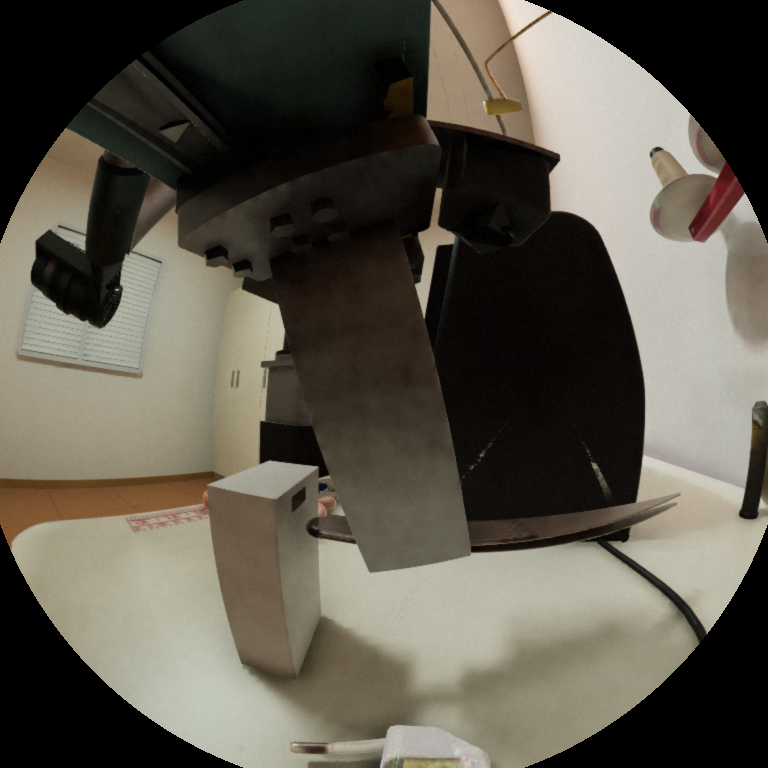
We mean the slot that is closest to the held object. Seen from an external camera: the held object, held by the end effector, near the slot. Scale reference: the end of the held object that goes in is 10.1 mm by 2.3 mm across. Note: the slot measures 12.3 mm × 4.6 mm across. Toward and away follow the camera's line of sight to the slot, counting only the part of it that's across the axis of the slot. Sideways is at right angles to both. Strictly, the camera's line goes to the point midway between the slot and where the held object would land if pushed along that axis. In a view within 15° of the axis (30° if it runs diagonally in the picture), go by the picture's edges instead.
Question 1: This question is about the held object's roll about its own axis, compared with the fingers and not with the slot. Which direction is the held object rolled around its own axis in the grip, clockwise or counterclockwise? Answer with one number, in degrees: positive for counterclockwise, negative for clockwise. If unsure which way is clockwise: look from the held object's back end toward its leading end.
1

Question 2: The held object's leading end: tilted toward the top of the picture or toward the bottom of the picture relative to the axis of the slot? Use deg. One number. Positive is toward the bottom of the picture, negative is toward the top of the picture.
-1

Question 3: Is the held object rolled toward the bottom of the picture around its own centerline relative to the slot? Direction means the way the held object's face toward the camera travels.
Yes
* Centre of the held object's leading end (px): (306, 523)
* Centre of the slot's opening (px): (299, 498)
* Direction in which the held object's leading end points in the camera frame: [-1.00, -0.07, 0.04]
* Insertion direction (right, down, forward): [-1.00, -0.05, 0.04]
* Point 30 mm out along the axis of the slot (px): (410, 508)
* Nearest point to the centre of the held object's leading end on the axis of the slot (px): (307, 500)
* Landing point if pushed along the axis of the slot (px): (298, 522)
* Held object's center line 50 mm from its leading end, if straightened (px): (489, 530)
